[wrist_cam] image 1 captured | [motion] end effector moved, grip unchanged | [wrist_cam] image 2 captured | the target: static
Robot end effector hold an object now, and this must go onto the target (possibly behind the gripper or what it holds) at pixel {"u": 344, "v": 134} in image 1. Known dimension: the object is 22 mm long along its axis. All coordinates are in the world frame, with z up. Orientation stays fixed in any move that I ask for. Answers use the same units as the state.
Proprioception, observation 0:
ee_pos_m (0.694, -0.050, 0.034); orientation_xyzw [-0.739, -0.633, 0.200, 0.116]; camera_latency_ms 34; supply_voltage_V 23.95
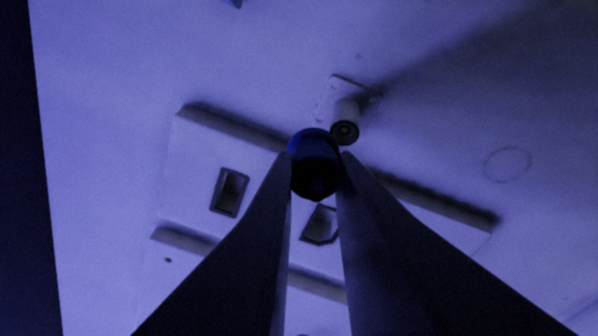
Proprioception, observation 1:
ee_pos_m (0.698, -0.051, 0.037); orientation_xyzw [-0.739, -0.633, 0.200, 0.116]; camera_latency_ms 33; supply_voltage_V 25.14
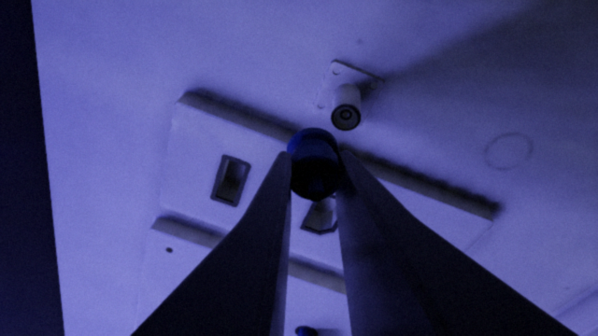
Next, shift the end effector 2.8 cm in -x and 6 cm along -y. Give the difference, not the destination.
(-0.028, -0.060, 0.000)

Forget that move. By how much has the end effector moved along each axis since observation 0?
(0.004, -0.001, 0.003)
